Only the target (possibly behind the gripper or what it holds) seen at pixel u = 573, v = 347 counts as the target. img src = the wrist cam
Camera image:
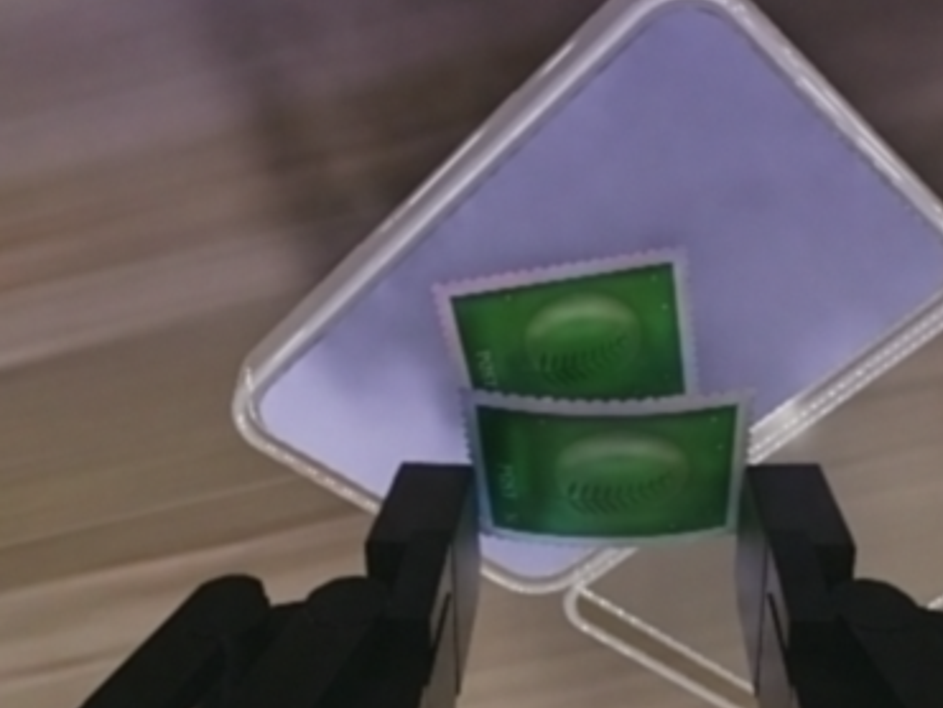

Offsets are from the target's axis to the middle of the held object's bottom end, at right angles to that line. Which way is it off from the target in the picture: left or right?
Right

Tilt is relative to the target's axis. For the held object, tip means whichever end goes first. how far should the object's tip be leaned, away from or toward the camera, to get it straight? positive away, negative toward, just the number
+5.5°

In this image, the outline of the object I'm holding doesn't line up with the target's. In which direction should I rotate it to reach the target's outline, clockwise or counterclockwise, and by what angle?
Counterclockwise, 5.2°.

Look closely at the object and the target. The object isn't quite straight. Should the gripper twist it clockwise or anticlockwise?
anticlockwise

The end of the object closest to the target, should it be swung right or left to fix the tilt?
It should be swung left.
